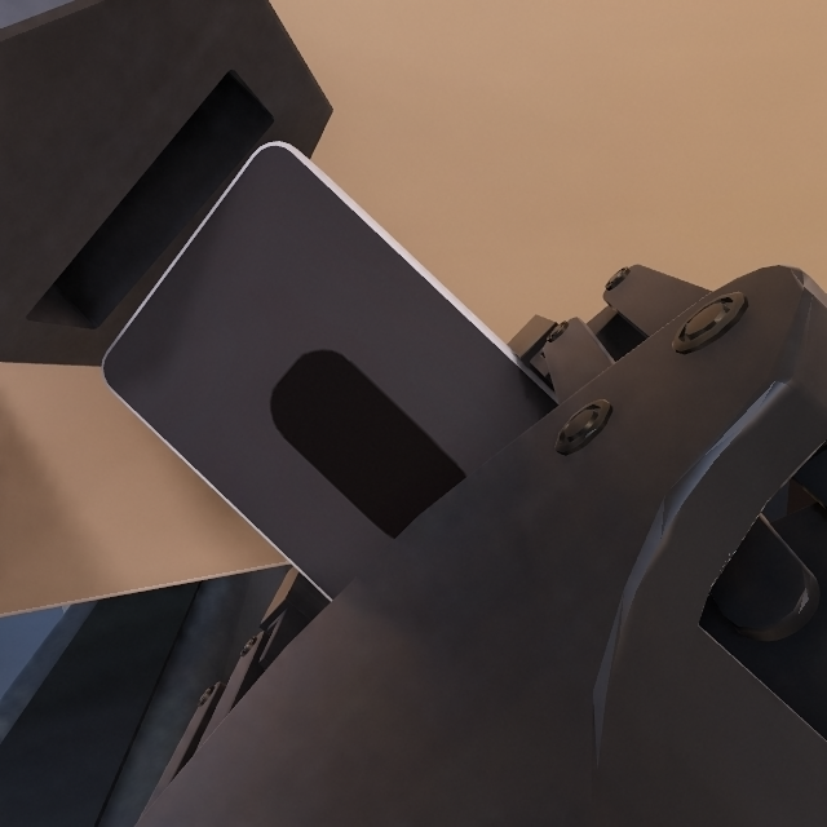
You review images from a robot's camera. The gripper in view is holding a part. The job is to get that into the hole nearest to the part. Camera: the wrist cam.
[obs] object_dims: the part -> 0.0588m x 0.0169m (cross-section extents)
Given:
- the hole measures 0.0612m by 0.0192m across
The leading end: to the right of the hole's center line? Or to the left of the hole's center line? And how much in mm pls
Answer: 0.3 mm left
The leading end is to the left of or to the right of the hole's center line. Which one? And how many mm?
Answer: 0.3 mm left
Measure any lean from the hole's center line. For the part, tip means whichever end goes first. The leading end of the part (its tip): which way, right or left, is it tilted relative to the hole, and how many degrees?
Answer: Left, 2°
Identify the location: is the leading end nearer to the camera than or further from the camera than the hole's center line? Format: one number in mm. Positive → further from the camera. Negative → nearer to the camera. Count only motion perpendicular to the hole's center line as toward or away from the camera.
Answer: 0.3
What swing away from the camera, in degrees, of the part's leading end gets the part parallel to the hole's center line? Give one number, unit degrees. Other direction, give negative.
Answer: 3
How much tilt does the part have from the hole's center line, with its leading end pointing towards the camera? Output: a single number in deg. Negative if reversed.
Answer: 3
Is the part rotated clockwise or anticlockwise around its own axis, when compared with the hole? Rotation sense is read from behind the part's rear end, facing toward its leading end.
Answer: anticlockwise
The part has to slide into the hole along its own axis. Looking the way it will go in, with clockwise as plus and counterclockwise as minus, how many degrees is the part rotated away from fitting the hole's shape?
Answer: -5°
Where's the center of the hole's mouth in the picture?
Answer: [155, 215]
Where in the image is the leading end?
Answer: [198, 262]
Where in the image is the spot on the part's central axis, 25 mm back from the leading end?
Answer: [289, 348]
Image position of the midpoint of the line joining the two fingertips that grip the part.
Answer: [436, 483]
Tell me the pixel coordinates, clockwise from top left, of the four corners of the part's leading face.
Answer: [264, 134], [299, 163], [148, 360], [93, 364]
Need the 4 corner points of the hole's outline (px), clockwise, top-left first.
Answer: [231, 66], [276, 119], [96, 329], [23, 319]
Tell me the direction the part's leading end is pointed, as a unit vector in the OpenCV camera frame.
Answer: [-0.73, -0.69, 0.01]
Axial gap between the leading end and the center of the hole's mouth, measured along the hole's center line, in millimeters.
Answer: 13.1 mm
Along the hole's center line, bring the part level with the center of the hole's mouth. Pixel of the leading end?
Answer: [155, 216]
